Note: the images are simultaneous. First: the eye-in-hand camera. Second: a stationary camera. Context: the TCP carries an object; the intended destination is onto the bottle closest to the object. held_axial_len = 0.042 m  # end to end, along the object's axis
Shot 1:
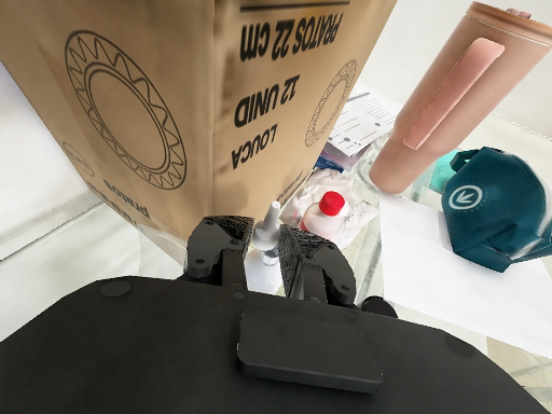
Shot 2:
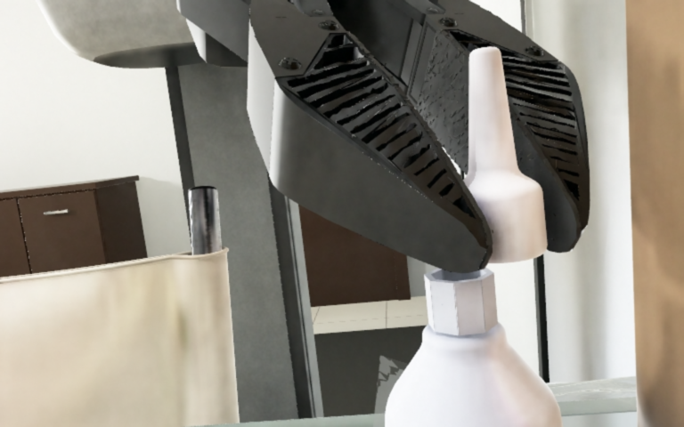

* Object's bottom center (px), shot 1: (264, 239)
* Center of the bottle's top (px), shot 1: (272, 249)
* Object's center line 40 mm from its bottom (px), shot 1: (275, 206)
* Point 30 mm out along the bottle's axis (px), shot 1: (281, 227)
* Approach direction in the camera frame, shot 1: [-0.21, 0.62, 0.76]
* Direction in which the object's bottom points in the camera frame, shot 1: [-0.21, 0.62, 0.75]
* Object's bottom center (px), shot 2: (498, 253)
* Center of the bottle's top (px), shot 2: (458, 273)
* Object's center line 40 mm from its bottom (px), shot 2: (485, 60)
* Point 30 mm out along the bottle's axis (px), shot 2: (446, 134)
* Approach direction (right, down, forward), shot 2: [0.11, 0.99, 0.13]
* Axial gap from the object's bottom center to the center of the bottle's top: 3.8 mm
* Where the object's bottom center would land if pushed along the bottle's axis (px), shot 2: (500, 271)
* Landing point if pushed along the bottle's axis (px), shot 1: (263, 242)

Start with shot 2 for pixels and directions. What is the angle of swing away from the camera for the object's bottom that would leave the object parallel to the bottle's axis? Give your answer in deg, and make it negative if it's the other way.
-0.5

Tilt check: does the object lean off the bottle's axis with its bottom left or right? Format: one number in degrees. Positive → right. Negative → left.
-0.3

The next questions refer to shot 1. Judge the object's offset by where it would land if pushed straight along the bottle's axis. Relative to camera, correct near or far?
Near
